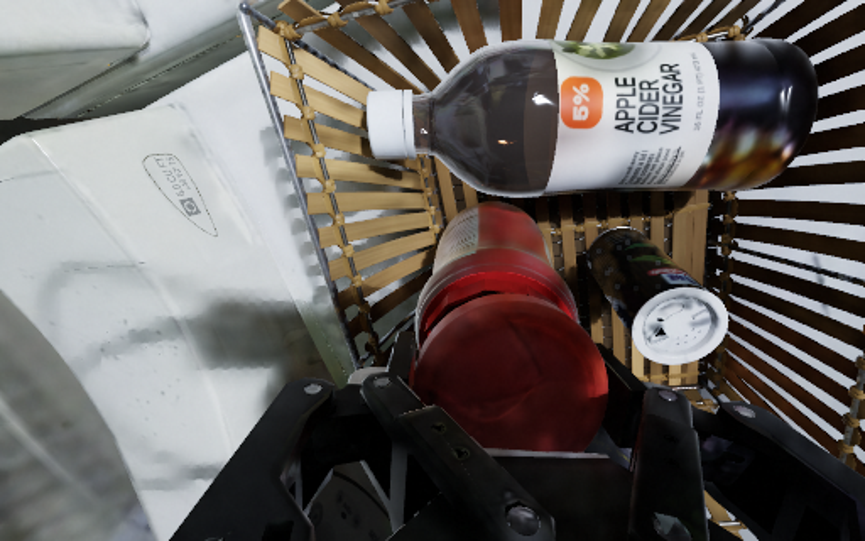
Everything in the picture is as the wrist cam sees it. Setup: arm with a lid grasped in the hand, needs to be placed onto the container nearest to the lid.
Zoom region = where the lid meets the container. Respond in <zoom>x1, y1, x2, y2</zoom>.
<zoom>400, 241, 700, 541</zoom>
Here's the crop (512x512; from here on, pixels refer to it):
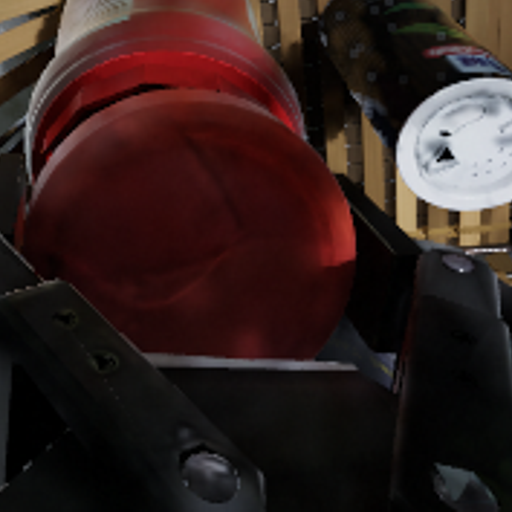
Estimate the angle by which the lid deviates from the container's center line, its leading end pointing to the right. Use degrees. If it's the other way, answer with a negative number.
-8
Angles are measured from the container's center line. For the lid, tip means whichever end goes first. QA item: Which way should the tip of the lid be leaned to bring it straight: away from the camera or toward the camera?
The tip should be leaned 13° toward the camera.
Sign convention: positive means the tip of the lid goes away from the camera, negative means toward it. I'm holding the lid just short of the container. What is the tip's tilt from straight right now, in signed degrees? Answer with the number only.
13
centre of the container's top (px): (163, 199)
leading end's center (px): (179, 238)
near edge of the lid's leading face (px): (166, 87)
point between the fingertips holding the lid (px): (161, 182)
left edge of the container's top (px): (36, 201)
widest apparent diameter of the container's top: 261 px
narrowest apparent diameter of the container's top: 214 px
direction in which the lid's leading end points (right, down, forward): [0.01, -0.17, 0.99]
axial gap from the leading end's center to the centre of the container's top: 11 mm
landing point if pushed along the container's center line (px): (177, 206)
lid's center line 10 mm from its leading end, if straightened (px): (181, 270)
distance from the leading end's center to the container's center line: 4 mm
